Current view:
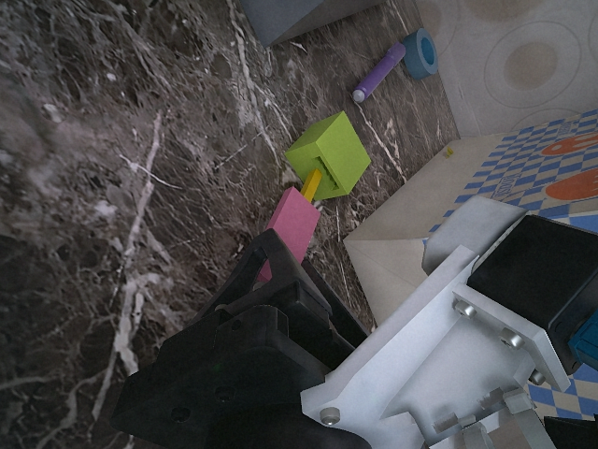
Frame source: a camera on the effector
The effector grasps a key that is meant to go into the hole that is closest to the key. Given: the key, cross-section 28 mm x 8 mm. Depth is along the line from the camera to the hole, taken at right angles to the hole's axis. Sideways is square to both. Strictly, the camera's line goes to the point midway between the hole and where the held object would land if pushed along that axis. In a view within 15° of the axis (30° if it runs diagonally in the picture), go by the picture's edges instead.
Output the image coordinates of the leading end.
(317,170)

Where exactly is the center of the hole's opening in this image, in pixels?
(325,174)

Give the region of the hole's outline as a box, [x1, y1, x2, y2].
[310, 156, 339, 190]

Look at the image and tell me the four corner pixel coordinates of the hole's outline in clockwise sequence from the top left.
(310,159), (319,156), (339,188), (330,190)

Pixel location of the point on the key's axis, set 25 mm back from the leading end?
(306,195)

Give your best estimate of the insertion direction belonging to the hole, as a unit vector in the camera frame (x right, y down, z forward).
[0.50, -0.67, 0.55]

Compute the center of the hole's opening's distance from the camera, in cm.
24.3 cm

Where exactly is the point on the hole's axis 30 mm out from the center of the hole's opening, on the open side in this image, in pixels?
(304,200)

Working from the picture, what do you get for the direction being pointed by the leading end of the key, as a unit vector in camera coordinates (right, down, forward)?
[0.32, -0.75, 0.57]

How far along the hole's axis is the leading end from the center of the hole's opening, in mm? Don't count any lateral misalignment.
1.4 mm

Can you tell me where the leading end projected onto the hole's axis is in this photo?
(324,175)

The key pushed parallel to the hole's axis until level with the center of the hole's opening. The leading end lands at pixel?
(318,169)

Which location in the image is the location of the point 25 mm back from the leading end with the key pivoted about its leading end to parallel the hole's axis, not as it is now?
(299,192)

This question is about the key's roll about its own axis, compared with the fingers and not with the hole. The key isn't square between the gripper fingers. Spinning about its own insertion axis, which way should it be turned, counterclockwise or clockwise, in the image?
clockwise

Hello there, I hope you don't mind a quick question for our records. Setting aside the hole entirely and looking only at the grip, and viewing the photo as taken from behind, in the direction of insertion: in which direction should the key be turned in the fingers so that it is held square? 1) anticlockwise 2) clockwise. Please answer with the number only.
2

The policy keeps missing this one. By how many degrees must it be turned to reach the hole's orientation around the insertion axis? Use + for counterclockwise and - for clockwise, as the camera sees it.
-6°

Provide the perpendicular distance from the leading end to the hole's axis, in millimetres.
6.2
